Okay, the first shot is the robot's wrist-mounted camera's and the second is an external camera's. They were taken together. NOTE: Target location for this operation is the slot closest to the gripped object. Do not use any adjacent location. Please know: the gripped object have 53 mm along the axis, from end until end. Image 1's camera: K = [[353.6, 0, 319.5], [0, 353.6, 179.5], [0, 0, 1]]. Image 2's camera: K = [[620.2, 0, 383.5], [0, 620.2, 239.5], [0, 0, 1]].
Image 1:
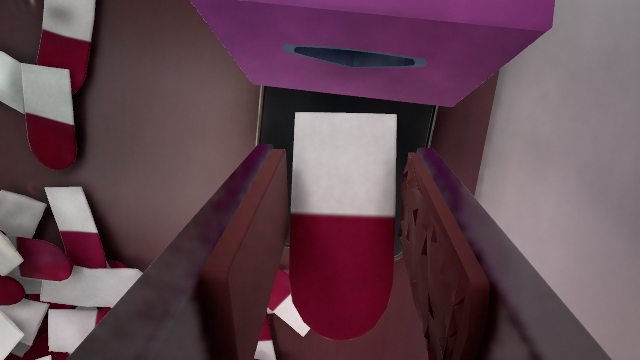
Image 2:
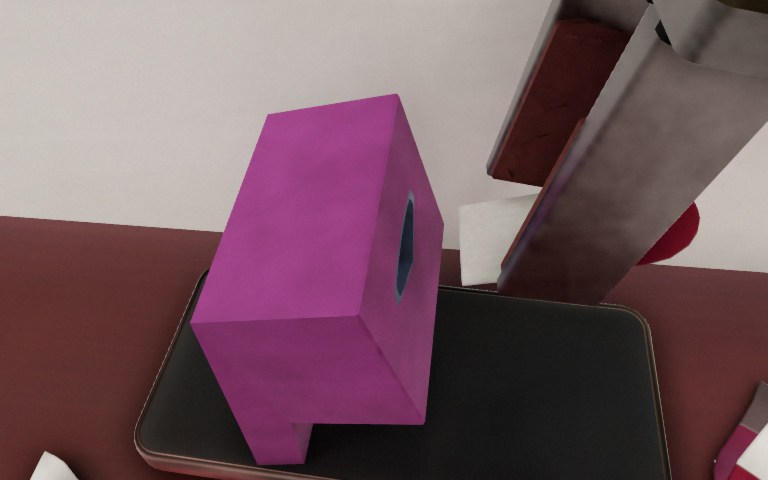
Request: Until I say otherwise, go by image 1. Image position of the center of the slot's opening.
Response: (353, 59)

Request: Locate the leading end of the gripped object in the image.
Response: (345, 114)

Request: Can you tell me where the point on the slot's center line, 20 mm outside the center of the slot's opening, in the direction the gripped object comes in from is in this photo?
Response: (342, 141)

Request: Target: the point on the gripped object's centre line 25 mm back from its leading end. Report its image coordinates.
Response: (342, 218)

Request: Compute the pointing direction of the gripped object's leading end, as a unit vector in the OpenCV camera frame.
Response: [0.03, -1.00, 0.02]

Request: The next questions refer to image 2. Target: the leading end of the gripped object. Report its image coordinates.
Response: (460, 246)

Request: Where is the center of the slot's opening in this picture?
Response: (407, 248)

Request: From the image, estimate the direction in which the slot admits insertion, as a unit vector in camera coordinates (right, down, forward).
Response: [-0.95, 0.08, 0.31]

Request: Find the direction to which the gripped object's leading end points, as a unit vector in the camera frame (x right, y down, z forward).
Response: [-0.96, 0.14, 0.23]

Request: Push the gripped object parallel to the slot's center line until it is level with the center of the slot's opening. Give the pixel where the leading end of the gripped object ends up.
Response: (407, 250)

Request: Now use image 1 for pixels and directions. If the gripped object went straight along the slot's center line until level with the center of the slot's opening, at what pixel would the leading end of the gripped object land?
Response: (352, 59)

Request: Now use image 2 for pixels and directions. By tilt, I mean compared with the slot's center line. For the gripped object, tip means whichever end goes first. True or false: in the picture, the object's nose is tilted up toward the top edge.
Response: False

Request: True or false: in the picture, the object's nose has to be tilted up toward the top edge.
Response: True

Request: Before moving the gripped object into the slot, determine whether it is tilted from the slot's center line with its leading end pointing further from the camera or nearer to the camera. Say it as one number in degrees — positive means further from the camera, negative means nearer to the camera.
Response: -5

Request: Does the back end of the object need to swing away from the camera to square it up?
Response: No

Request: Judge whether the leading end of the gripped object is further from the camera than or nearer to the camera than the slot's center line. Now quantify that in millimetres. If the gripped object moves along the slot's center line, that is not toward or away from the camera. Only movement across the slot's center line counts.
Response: 0 mm

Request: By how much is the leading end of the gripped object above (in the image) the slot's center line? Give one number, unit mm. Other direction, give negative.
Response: 0

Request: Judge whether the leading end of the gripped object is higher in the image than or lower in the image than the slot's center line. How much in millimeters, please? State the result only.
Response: 0 mm

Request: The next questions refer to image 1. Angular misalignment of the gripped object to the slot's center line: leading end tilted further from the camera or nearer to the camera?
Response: Nearer

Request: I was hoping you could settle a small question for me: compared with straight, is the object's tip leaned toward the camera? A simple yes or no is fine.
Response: Yes

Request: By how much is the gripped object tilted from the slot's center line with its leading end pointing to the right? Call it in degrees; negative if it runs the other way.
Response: -6
